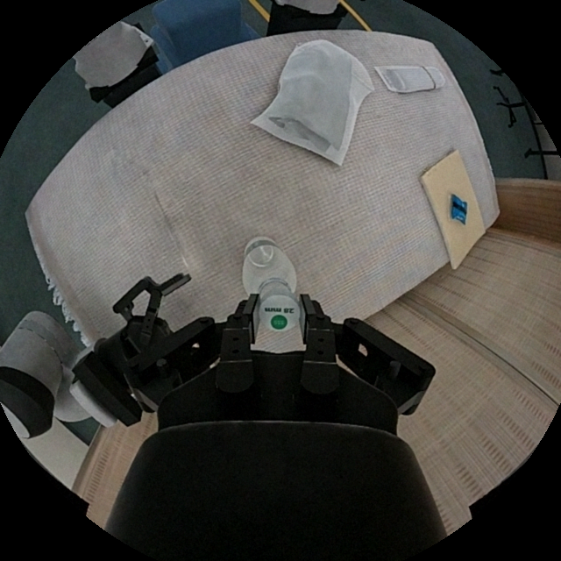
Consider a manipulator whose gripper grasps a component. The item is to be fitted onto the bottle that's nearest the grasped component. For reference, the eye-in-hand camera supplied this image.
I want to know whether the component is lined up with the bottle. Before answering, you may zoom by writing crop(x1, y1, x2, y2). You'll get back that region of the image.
crop(230, 260, 330, 360)
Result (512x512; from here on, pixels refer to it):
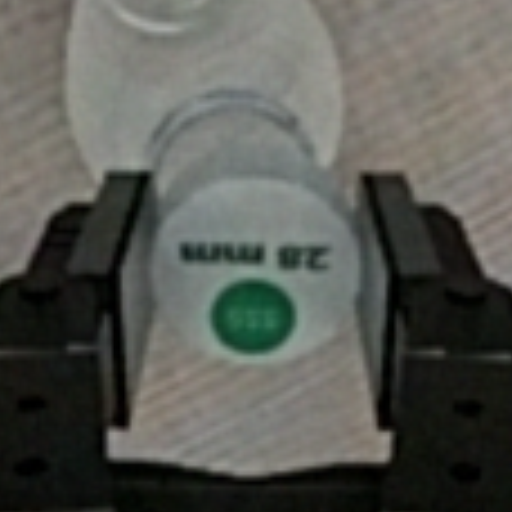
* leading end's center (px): (255, 236)
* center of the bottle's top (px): (241, 210)
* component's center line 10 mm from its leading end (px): (254, 263)
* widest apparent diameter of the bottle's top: 157 px
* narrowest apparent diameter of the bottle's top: 143 px
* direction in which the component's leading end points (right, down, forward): [0.00, -0.28, 0.96]
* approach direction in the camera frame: [-0.15, -0.29, 0.95]
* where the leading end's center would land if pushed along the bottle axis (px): (241, 197)
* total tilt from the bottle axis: 9°
